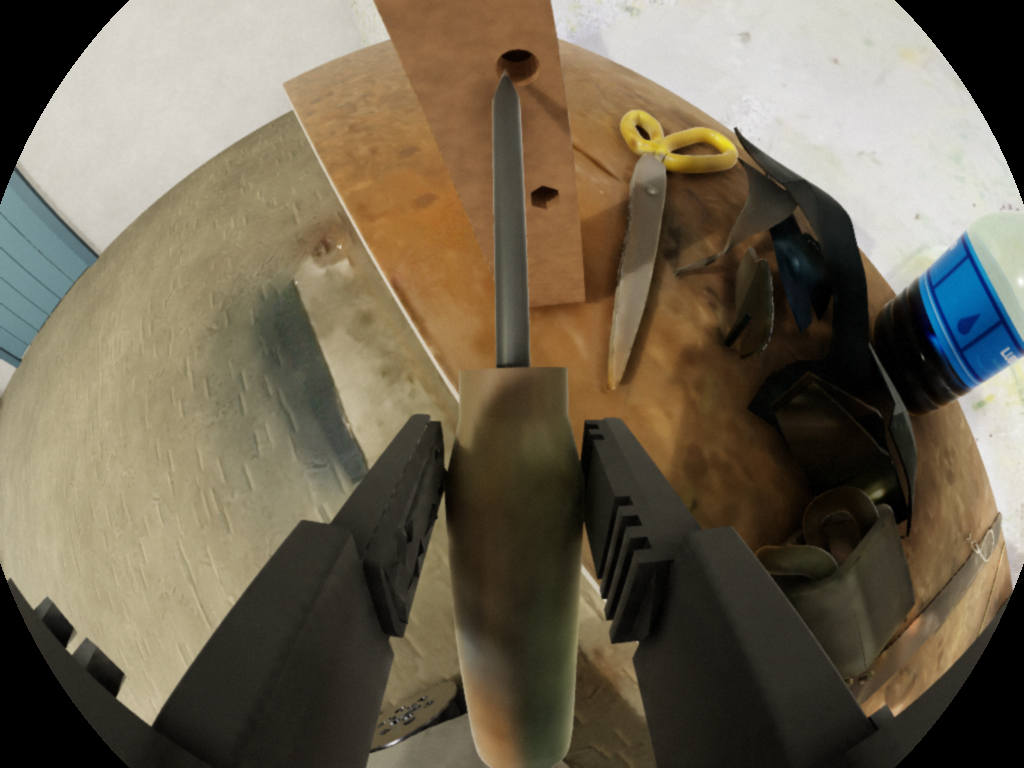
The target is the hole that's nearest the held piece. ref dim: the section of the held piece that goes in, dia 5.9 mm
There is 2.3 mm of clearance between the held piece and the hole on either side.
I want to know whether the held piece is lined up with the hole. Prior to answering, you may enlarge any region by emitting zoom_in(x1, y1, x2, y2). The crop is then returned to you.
zoom_in(430, 30, 570, 170)
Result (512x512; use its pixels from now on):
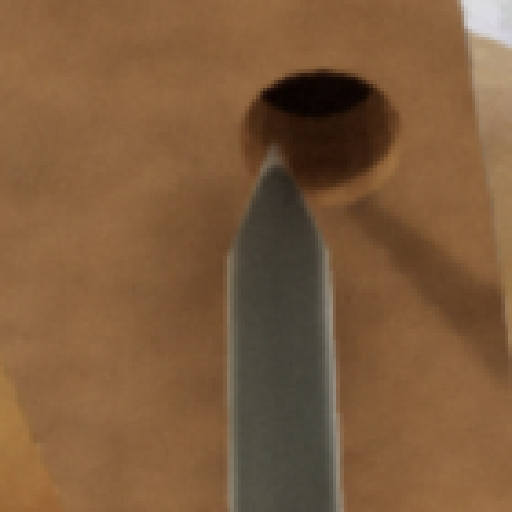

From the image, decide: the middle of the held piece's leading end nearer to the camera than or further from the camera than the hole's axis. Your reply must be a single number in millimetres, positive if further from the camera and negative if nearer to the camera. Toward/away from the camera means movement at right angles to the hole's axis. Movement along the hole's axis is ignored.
-0.5

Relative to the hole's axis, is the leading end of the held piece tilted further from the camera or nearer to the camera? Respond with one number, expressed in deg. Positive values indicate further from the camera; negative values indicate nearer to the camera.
-21

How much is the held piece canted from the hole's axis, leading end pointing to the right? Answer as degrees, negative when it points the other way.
0

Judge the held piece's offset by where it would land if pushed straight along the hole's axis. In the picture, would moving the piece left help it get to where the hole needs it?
No

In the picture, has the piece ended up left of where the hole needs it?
Yes
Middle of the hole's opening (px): (321, 140)
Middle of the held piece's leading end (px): (274, 135)
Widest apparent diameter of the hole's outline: 163 px
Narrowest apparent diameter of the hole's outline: 134 px
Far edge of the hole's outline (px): (323, 207)
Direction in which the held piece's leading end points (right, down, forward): [-0.03, -1.00, 0.00]

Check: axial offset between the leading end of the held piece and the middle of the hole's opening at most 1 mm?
Yes
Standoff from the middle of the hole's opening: 0.2 mm
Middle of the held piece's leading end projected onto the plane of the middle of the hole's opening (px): (274, 135)
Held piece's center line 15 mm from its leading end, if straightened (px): (274, 218)
